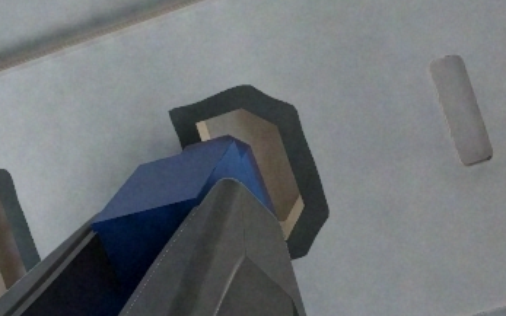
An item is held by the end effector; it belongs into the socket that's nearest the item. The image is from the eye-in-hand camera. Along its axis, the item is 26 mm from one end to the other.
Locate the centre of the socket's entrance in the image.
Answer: [254, 179]
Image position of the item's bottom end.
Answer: [238, 198]
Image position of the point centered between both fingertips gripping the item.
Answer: [180, 216]
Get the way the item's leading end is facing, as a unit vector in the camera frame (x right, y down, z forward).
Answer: [0.33, -0.31, 0.89]
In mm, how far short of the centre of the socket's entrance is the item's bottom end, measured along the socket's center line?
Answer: Unclear when looking along the axis: roughly 0 to 14 mm. A look from the side would help.
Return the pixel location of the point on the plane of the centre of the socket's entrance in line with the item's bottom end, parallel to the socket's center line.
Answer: [240, 186]
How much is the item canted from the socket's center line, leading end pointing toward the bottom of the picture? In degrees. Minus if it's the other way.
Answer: -12.1
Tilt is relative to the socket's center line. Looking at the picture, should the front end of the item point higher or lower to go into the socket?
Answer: lower
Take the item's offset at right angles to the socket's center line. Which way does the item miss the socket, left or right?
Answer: left
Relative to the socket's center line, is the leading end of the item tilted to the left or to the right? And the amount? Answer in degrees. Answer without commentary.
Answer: 10.9° right
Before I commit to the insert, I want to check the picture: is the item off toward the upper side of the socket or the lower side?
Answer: It's off toward the lower side in the picture.
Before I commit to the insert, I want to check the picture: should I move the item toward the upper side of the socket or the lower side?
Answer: Move it toward the upper side in the picture.
